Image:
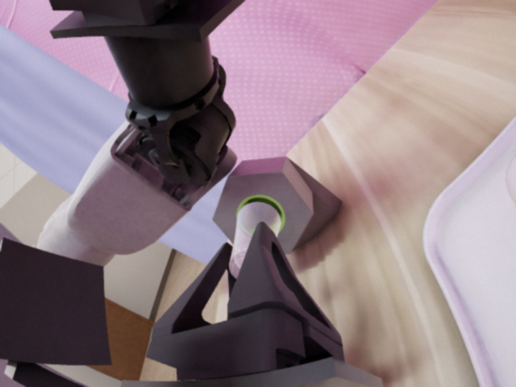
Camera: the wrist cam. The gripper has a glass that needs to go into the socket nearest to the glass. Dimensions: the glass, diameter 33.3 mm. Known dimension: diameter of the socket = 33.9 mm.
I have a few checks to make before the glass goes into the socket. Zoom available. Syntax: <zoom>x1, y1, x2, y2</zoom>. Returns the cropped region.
<zoom>200, 170, 300, 270</zoom>
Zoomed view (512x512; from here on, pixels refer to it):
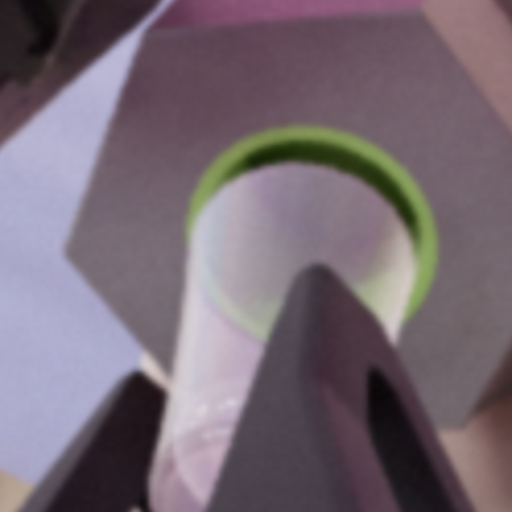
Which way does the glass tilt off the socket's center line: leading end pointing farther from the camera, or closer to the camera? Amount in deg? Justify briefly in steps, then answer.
Leading end at (301, 263)
10 mm back along its center line: (293, 300)
If it were straight, that would be at (289, 296)
The difference has a component of 3.1 px farther from the camera
At about 6.13 px/mm, that's 3.1 / 6.13 = 0.5 mm
Its back end leans asin(0.5 / 10) = 3° that way, so its leading end points closer to the camera
=> 3 degrees closer
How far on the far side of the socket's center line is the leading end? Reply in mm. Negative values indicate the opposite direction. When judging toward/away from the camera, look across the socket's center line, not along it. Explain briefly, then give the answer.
Leading end at (301, 263), socket at (310, 244)
Gap along the axis ≈ 7.5 mm
Pushed straight in, it lands at (309, 240)
Its miss has a component of 2.7 px closer to the camera
Scale that way ≈ 5.82 px/mm
Offset = 2.7 / 5.82 = 0.5 mm
=> -0.5
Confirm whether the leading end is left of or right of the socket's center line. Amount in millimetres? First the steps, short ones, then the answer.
Leading end at (301, 263), socket at (310, 244)
Gap along the axis ≈ 7.5 mm
Pushed straight in, it lands at (309, 240)
Its miss has a component of 1.8 px left
Scale that way ≈ 6.61 px/mm
Offset = 1.8 / 6.61 = 0.3 mm
=> 0.3 mm left
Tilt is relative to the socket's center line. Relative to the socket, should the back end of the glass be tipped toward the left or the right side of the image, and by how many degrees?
Toward the left side, 4 degrees
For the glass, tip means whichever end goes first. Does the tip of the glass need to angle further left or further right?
Further right
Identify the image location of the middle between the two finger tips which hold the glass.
(248, 350)
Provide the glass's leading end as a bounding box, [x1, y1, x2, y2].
[189, 162, 414, 355]
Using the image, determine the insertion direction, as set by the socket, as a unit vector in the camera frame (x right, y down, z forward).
[0.17, -0.36, 0.92]
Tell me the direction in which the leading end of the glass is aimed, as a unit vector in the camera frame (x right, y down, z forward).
[0.11, -0.43, 0.90]
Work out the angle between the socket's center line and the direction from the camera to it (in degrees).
28
